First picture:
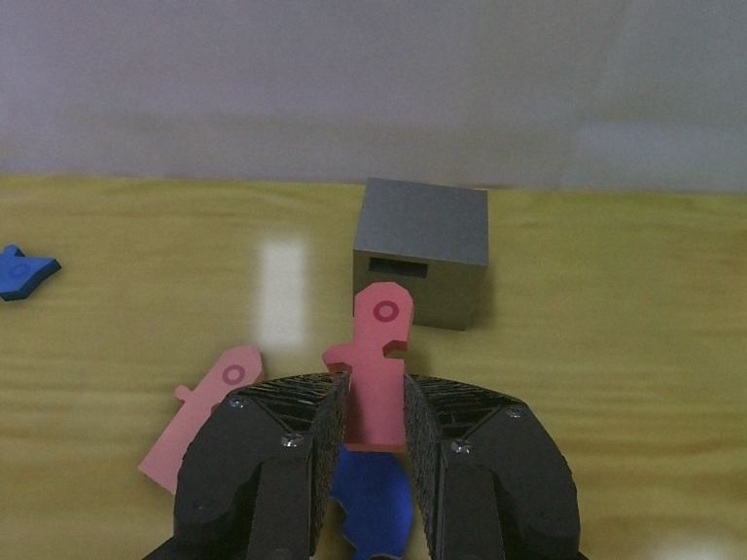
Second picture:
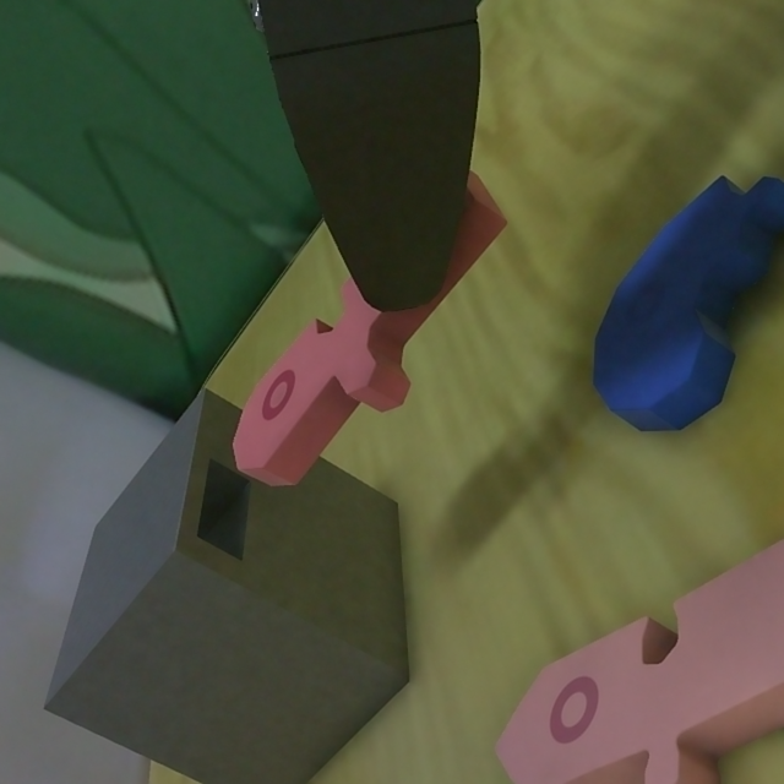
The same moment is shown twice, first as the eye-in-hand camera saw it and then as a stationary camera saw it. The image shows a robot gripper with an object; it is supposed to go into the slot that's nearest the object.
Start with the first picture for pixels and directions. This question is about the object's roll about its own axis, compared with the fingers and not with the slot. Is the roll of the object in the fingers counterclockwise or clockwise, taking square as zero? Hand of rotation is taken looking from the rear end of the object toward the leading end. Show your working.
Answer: Across its leading end, its midline runs from (371, 287) to (399, 286)
Square in the fingers, that would run from (371, 286) to (399, 288)
So it's rolled about 8° counterclockwise
=> Counterclockwise

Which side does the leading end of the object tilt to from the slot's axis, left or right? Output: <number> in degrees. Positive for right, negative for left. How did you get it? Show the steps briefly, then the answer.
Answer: Leading end at (385, 287)
50 mm back along its center line: (376, 403)
If it were straight, that would be at (368, 401)
The difference has a component of 8.4 px right
At about 2.89 px/mm, that's 8.4 / 2.89 = 2.9 mm
Its rear end leans asin(2.9 / 50) = 3° that way, so its leading end points left
=> -3

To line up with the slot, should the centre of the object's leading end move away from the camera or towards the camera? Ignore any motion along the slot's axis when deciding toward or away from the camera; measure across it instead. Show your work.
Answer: The first picture: leading end at (385, 287), slot at (397, 267)
The second picture: leading end at (250, 464), slot at (225, 507)
Let g be the gap along the axis, d the offset away from the first picture's camera, and s the offset to the right in the first picture
s ≈ -4.1 mm
In the first picture it looks 8.5 mm out along the axis: 0.77 g + 0.63 d + 0.01 s = 8.5
In the second picture it looks -1.4 mm across the axis (right is positive): 0.95 d - 0.3 s = -1.4
Solving: g = 13.4 mm, d = -2.8 mm
=> Away

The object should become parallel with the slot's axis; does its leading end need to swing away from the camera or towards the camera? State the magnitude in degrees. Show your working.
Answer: Leading end at (385, 287)
50 mm back along its center line: (376, 403)
If it were straight, that would be at (368, 401)
The difference has a component of 0.4 px away from the camera
At about 1.18 px/mm, that's 0.4 / 1.18 = 0.3 mm
Its rear end leans asin(0.3 / 50) = 0° that way
=> 0 degrees

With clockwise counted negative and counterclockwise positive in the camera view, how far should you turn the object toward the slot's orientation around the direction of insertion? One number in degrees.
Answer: -9°

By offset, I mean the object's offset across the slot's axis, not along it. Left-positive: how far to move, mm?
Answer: -4.1 mm
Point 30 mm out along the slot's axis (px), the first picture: (390, 326)
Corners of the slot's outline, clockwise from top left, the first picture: (368, 256), (428, 264), (426, 278), (368, 271)
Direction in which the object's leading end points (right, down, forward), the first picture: [0.07, -0.79, 0.60]
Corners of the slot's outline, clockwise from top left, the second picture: (209, 457), (251, 481), (242, 561), (196, 536)
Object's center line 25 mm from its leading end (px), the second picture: (331, 365)
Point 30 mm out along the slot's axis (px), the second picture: (316, 398)
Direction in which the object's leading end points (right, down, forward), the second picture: [-0.61, 0.72, 0.34]
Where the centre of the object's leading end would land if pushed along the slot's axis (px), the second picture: (210, 513)
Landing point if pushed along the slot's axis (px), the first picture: (388, 262)
